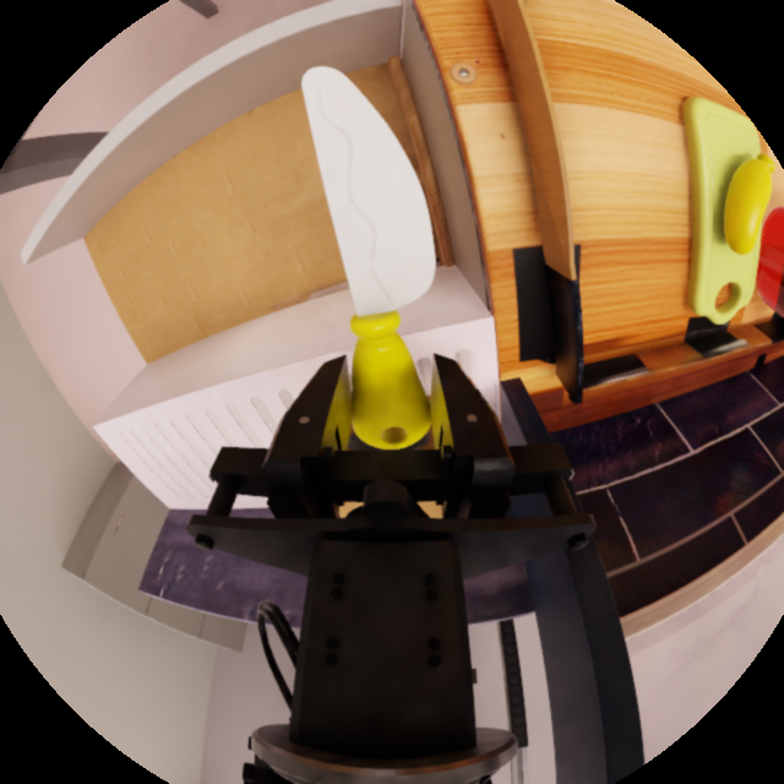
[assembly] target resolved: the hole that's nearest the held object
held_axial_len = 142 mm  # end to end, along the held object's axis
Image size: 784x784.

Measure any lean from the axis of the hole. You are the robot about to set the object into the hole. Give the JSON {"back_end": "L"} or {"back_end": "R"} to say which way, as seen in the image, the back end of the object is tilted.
{"back_end": "L"}
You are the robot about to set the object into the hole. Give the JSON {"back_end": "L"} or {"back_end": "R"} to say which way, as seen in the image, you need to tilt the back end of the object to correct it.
{"back_end": "R"}
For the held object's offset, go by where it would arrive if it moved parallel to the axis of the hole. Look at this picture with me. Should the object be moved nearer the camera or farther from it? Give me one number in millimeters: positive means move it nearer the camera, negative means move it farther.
-6.1 mm
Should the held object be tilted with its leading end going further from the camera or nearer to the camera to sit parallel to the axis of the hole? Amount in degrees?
further, 2 deg
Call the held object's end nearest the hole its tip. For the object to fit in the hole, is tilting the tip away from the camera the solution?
Yes
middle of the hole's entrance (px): [388, 439]
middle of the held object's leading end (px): [395, 444]
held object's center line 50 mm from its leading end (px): [379, 339]
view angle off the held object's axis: 45 deg
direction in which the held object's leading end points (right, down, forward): [0.11, 0.81, 0.58]
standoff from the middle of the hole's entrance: 2.6 mm
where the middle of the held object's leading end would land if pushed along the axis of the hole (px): [395, 448]
